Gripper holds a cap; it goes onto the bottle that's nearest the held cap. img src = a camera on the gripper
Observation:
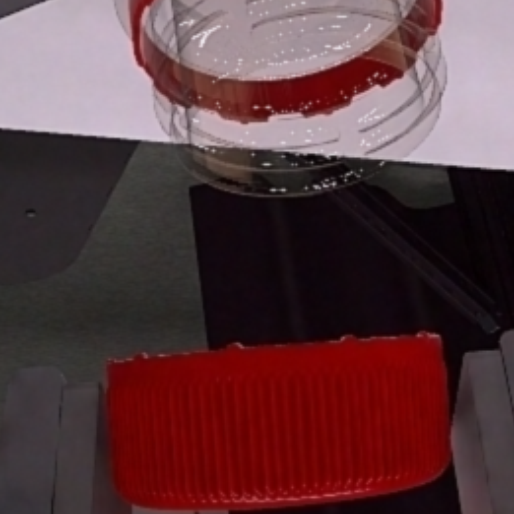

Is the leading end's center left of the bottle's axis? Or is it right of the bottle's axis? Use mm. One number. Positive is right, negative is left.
-6

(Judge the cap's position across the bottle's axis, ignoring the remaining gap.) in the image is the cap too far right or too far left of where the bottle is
too far left

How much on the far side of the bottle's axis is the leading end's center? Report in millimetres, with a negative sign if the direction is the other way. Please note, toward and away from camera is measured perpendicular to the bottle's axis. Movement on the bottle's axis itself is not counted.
7

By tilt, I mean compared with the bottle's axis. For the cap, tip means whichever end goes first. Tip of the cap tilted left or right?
Right

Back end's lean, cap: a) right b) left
b

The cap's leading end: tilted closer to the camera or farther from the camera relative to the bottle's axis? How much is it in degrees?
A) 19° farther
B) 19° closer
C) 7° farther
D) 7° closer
B

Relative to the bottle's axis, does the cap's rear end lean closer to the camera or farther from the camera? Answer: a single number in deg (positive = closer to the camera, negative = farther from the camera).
-19
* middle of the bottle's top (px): [308, 130]
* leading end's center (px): [274, 345]
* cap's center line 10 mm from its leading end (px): [283, 459]
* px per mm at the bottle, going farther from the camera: 5.8
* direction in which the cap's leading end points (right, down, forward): [-0.08, -0.98, 0.16]
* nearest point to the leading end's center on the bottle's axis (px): [340, 301]
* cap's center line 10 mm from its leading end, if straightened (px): [291, 454]
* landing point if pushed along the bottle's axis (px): [248, 181]
